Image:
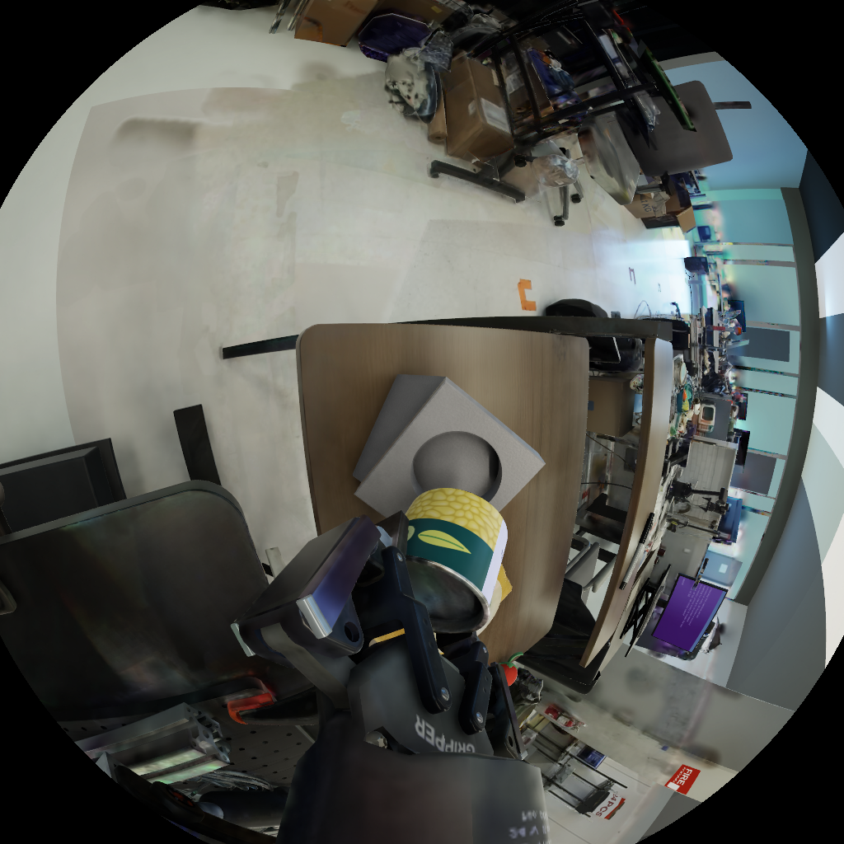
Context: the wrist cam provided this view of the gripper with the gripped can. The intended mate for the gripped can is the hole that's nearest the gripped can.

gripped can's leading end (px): [456, 528]
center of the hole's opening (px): [456, 475]
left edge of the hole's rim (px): [410, 475]
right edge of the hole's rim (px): [502, 474]
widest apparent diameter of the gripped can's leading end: 102 px
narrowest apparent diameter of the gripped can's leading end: 70 px
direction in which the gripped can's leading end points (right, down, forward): [0.36, -0.42, 0.83]
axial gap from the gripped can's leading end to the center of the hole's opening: 37.2 mm
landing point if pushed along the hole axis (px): [456, 500]

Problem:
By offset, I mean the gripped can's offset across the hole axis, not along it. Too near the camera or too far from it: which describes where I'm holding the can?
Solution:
Too far from it.

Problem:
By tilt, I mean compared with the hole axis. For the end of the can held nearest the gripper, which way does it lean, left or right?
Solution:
left

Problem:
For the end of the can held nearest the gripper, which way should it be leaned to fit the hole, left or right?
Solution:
right

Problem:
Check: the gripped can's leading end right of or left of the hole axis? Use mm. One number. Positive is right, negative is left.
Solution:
0.1

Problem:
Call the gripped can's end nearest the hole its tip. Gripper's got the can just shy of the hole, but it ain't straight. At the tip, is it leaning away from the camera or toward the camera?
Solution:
Toward

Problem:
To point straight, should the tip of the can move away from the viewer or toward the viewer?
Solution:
away
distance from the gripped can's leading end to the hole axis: 19.6 mm
